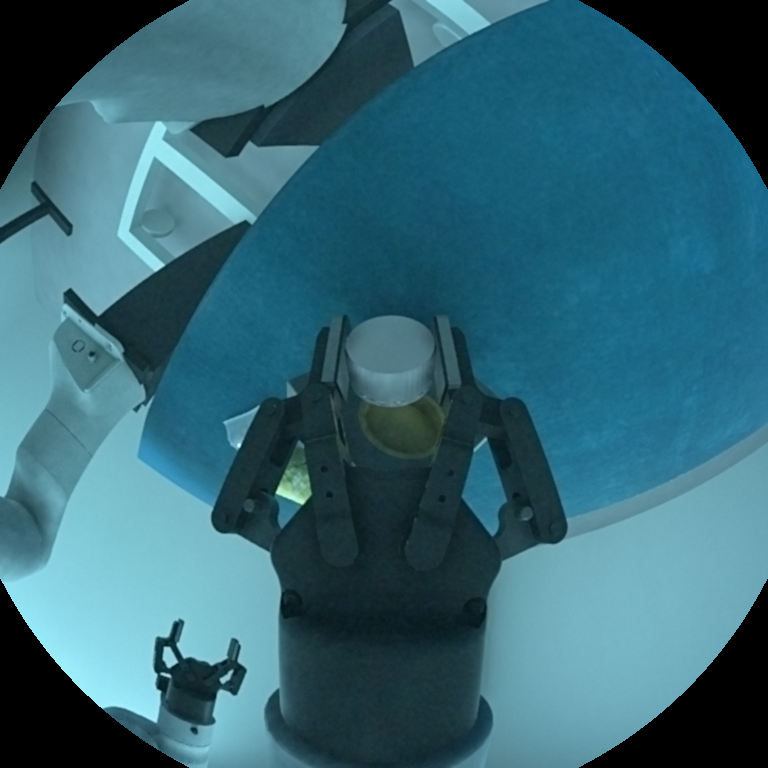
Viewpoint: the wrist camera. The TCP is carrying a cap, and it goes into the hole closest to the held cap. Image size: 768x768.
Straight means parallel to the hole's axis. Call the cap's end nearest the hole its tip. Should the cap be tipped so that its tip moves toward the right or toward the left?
Its tip should move toward the left.
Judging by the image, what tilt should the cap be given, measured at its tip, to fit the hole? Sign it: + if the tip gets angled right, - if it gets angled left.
-13°
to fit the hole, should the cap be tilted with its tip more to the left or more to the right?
left
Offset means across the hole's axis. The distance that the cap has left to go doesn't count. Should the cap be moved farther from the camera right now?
Yes
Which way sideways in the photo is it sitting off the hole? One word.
left
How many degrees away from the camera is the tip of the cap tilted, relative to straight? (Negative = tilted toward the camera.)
7°
